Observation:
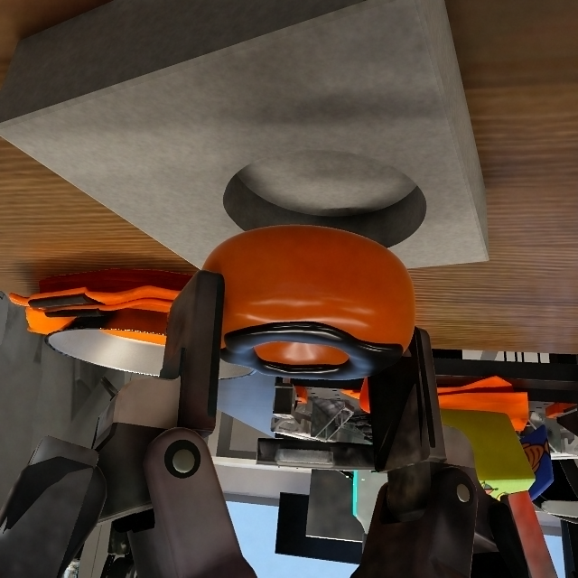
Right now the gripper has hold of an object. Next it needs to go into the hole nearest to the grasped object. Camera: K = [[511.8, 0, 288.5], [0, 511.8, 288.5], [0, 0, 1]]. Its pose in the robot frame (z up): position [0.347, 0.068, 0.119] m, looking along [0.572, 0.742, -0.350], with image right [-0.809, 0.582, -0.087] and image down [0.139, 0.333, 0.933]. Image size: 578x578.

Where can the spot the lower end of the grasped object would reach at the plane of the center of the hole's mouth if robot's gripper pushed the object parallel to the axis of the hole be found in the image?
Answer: (312, 205)

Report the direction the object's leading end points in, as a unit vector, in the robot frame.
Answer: [0.03, 0.02, -1.00]

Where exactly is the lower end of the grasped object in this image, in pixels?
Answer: (307, 269)

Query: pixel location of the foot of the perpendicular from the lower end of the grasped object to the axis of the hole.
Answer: (319, 275)

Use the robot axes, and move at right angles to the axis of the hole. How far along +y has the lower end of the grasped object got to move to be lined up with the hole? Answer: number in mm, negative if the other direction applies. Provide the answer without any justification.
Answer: 5

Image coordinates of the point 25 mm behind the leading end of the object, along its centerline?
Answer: (301, 354)

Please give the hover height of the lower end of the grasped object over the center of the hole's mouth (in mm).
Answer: 21 mm

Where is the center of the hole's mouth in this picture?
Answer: (323, 212)

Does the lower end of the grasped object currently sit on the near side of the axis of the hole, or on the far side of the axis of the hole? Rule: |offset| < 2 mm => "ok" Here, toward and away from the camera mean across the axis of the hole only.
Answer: near side

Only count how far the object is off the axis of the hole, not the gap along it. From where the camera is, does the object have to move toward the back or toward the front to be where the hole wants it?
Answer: back

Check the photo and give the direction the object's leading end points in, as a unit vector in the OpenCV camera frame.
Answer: [0.08, -0.92, 0.38]

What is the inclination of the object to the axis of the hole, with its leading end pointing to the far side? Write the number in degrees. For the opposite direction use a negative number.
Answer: 1.7

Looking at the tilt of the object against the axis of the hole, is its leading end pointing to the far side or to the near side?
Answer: far side

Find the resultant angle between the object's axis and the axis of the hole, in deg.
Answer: 1.8 deg
